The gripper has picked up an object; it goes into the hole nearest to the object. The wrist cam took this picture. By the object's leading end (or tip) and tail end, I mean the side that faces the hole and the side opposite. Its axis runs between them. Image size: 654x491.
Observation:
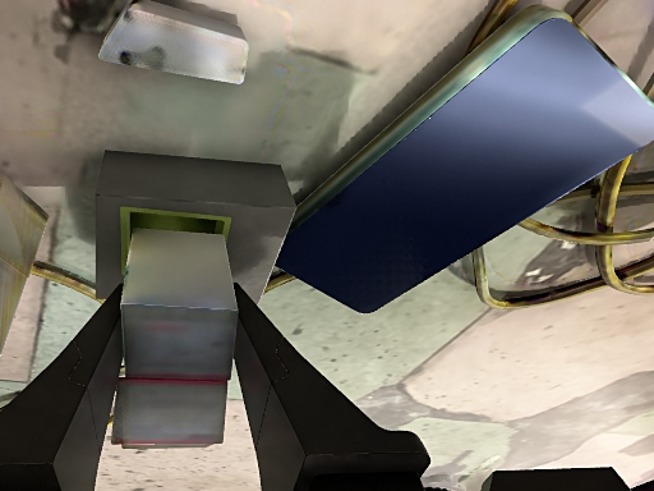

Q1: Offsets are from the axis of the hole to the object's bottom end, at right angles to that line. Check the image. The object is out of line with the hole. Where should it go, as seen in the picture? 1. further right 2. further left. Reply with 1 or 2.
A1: 2

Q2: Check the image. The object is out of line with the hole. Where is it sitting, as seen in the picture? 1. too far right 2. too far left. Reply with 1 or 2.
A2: 1

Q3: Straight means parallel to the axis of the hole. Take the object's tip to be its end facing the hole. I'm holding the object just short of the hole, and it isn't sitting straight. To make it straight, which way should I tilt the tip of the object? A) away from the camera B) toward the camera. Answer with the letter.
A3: B

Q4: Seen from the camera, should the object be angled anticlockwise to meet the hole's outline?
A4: No

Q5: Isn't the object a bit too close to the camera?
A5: Yes
